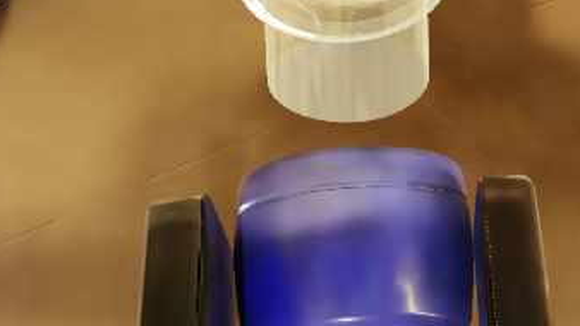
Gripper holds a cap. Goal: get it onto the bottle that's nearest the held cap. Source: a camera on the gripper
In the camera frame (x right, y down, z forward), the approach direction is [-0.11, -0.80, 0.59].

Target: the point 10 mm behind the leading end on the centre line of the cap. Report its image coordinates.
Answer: (355, 251)

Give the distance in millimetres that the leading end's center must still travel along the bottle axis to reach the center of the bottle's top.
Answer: 14.3 mm

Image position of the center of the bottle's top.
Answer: (349, 80)

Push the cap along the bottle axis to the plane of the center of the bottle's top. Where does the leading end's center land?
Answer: (347, 87)

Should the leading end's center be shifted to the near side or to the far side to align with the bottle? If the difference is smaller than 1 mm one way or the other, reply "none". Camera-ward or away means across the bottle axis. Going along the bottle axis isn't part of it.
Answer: Near side

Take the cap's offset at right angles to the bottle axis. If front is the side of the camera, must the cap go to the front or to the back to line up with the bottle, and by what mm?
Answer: To the front, 1.8 mm.

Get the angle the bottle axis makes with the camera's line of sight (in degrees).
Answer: 56 degrees

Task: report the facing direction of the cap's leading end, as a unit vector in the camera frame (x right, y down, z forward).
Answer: [-0.09, -0.92, 0.39]

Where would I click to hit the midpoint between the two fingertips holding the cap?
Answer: (353, 210)

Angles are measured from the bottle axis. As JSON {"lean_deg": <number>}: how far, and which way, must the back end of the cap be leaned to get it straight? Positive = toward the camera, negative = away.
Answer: {"lean_deg": 14}

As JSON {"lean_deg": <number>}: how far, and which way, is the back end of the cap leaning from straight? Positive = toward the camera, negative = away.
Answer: {"lean_deg": -14}

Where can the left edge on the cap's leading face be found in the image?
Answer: (238, 183)

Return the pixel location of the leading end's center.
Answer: (351, 176)
